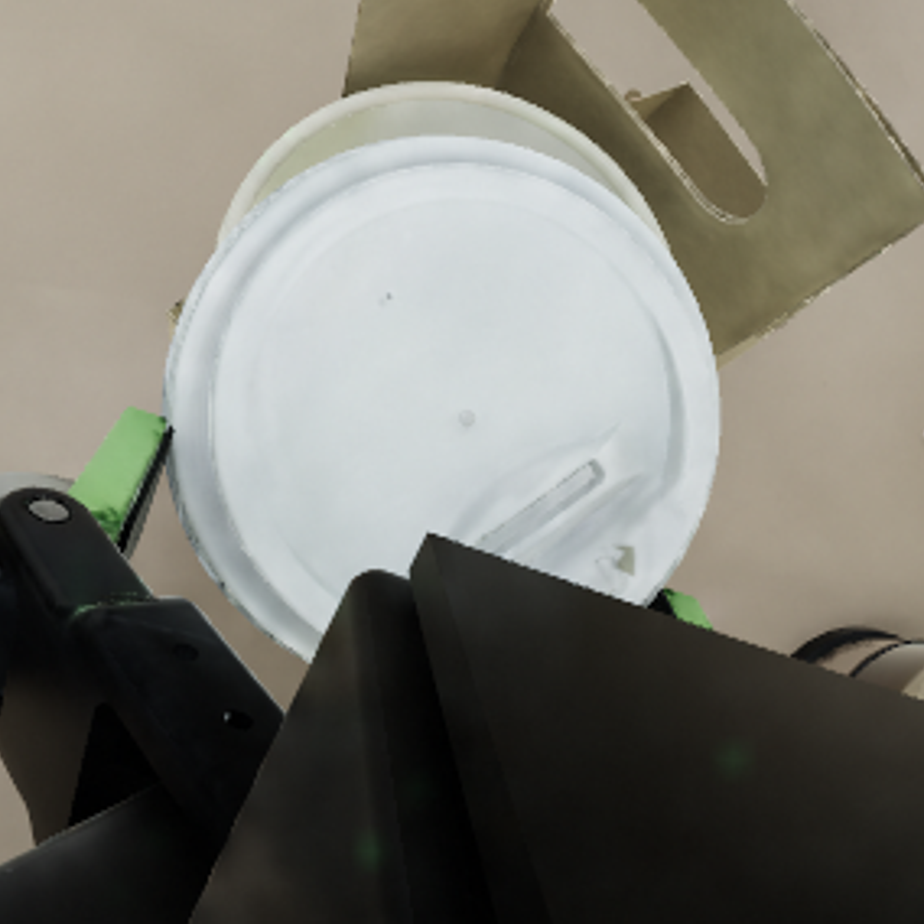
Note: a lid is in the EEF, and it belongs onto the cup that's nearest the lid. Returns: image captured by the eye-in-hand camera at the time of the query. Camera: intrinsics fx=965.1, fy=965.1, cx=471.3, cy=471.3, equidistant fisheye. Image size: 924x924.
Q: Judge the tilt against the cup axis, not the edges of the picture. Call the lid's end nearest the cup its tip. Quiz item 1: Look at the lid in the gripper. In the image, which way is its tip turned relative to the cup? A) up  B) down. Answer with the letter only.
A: A
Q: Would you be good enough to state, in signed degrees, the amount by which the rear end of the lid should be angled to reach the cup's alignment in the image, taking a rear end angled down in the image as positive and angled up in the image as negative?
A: -12°
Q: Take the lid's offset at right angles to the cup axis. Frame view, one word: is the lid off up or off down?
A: down
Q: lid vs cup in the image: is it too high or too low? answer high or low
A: low
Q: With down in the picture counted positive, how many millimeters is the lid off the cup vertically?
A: 24.6 mm
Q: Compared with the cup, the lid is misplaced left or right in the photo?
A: Left
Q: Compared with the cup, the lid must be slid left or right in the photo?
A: Right
